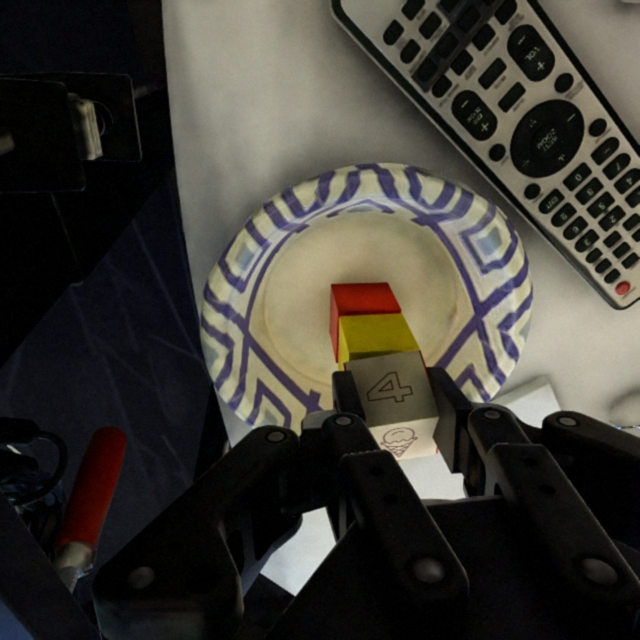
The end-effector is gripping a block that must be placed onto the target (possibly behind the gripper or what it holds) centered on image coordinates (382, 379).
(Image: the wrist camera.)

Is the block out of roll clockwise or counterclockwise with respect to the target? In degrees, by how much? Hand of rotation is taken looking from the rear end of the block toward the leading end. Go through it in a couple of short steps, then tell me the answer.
Across its leading end, its midline runs from (346, 382) to (419, 370)
Matched to the target, that would run from (345, 379) to (419, 374)
So it's rolled about 9° counterclockwise
=> Counterclockwise, 9°
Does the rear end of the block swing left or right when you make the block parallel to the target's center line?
Right
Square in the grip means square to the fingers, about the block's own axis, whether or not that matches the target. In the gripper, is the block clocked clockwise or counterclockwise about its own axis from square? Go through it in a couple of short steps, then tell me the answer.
Across its leading end, its midline runs from (346, 382) to (419, 370)
Square in the fingers, that would run from (345, 379) to (419, 374)
So it's rolled about 8° counterclockwise
=> Counterclockwise
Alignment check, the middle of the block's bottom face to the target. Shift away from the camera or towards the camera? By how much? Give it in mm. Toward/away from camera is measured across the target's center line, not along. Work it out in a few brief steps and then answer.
Leading end at (382, 376), target at (382, 379)
Gap along the axis ≈ 5.6 mm
Pushed straight on, it lands at (379, 368)
Its miss has a component of 11.7 px towards the camera
Scale that way ≈ 1.9 px/mm
Offset = 11.7 / 1.9 = 6.2 mm
=> Away, 6.2 mm
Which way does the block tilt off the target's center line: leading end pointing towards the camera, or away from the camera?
Towards
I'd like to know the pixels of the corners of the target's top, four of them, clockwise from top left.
(348, 352), (420, 348), (413, 404), (347, 408)
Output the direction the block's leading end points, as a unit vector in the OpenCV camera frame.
[-0.10, -0.73, 0.68]
